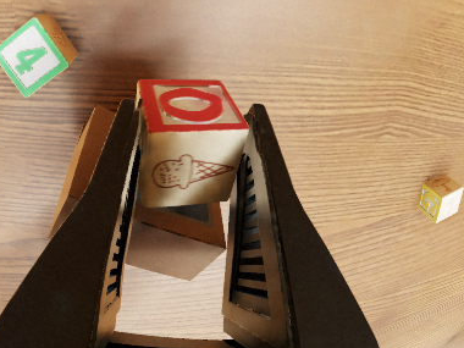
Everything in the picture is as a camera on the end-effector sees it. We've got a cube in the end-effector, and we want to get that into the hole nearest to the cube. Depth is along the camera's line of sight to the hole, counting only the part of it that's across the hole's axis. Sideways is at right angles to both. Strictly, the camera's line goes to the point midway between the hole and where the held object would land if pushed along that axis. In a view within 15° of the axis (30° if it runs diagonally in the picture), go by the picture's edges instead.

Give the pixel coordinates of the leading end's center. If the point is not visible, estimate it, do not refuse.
[178, 174]
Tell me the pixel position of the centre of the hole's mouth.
[169, 178]
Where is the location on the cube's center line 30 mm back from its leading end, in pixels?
[190, 102]
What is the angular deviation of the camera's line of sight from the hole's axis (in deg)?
52.5°
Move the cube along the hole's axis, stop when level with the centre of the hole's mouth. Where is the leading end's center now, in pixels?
[158, 200]
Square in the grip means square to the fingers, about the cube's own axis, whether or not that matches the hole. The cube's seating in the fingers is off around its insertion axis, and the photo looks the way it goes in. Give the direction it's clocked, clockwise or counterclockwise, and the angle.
counterclockwise, 11.5°
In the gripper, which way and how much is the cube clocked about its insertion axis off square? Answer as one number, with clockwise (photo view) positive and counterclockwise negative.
-11.5°
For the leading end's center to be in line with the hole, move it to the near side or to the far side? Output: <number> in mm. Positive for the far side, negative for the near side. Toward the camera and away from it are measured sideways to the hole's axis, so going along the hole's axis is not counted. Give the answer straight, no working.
15.2
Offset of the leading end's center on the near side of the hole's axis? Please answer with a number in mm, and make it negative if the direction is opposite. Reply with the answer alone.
15.2
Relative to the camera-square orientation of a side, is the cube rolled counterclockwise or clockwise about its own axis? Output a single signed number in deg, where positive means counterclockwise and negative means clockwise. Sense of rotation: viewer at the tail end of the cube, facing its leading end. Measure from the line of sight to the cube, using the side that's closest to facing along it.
17.7
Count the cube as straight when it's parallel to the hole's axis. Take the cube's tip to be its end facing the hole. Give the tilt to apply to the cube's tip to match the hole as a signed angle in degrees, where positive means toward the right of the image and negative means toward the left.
-20.1°
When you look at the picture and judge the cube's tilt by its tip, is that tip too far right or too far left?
The tip is too far right.
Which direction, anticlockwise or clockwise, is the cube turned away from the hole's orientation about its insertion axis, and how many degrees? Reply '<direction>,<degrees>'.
anticlockwise,10.3
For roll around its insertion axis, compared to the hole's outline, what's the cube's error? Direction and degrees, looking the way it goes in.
Counterclockwise 10.3°
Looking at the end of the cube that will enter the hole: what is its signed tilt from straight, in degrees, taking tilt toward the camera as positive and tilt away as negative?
-10.1°
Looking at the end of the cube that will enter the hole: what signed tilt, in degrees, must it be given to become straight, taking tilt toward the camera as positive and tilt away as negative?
10.1°
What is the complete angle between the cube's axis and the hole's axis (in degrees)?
22.4°
